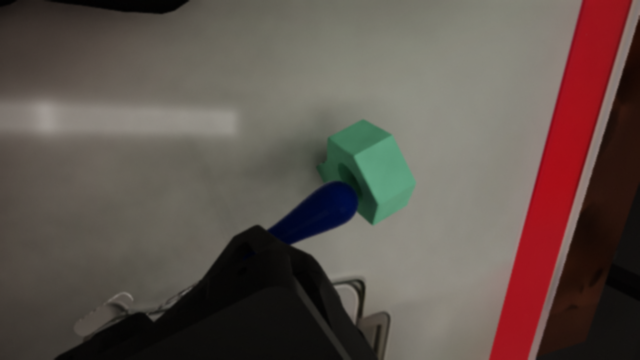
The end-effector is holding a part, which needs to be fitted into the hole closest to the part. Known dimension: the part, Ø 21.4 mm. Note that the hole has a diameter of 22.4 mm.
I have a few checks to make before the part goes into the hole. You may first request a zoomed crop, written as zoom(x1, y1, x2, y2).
zoom(230, 100, 470, 340)
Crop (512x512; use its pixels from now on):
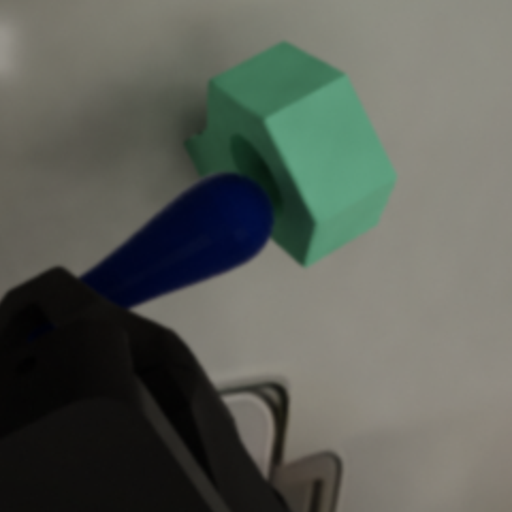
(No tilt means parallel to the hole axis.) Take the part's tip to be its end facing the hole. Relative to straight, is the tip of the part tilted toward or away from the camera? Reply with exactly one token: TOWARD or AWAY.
TOWARD
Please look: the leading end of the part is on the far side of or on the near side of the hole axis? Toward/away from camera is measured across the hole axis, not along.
near side
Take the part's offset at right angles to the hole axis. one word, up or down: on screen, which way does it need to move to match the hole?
up
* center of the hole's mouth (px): (256, 176)
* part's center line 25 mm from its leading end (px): (171, 251)
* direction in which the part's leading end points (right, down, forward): [0.86, -0.51, 0.03]
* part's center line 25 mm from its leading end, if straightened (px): (172, 249)
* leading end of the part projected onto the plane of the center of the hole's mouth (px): (279, 187)
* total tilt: 13°
